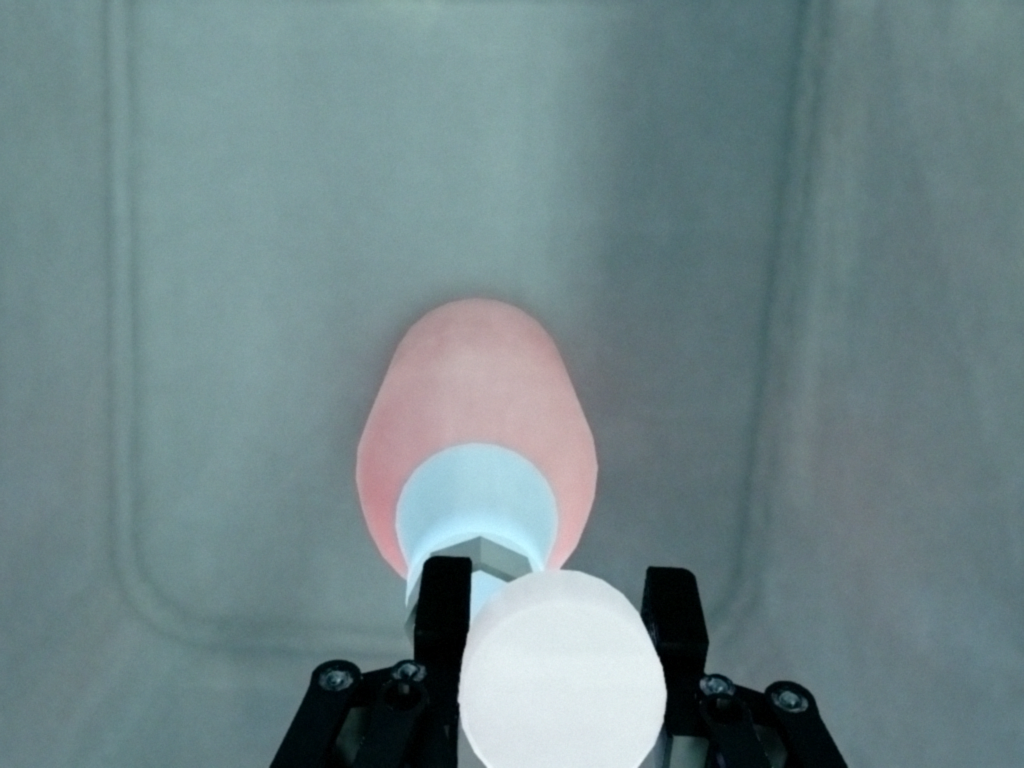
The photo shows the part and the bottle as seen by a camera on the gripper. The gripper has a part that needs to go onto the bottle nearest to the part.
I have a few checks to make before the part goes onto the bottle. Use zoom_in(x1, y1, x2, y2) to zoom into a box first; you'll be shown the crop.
zoom_in(330, 330, 760, 760)
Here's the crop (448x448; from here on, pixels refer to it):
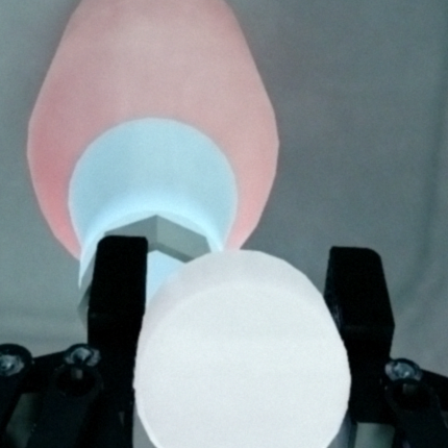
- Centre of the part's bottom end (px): (237, 346)
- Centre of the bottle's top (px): (152, 313)
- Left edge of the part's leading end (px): (138, 354)
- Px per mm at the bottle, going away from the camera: 5.7
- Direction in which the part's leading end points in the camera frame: [-0.01, -0.07, 1.00]
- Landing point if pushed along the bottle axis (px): (230, 304)
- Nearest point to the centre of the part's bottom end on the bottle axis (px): (152, 356)
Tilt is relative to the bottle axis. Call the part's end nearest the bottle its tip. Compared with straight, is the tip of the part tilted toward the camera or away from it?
The tip is tilted 8.0° away from the camera.
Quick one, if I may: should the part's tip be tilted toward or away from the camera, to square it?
Toward
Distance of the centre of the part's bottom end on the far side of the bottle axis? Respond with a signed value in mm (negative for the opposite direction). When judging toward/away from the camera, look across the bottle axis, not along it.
0
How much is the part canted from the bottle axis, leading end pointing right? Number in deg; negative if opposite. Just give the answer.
0.9
